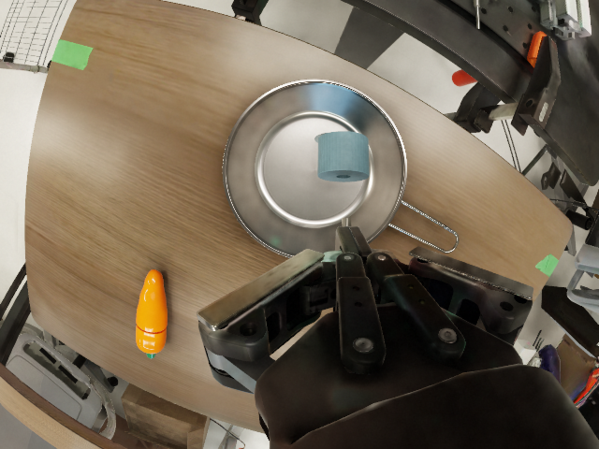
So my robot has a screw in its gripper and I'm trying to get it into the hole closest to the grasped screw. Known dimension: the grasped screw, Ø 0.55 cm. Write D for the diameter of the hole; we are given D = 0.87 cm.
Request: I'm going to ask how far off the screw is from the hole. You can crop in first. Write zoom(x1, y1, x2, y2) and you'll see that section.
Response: zoom(280, 140, 380, 240)
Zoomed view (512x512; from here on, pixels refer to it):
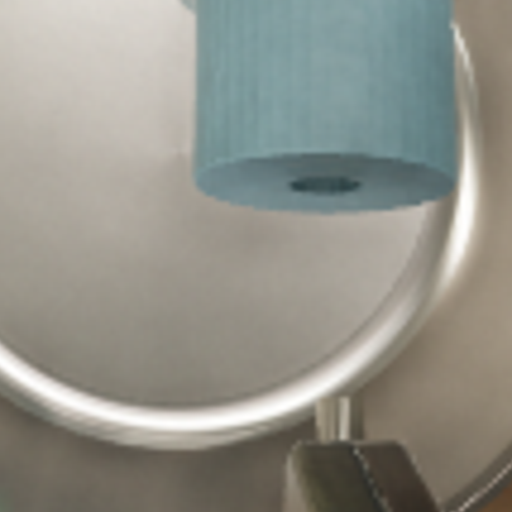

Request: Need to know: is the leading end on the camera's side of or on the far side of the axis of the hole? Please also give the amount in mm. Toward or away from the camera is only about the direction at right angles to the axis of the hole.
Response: Unclear from this view: somewhere between 6.0 mm to the camera's side and 5.0 mm to the far side. A closer look or another angle would help.
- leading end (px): (340, 397)
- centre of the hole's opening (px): (325, 186)
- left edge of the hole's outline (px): (288, 185)
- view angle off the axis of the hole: 77 deg
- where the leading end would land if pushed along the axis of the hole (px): (341, 187)
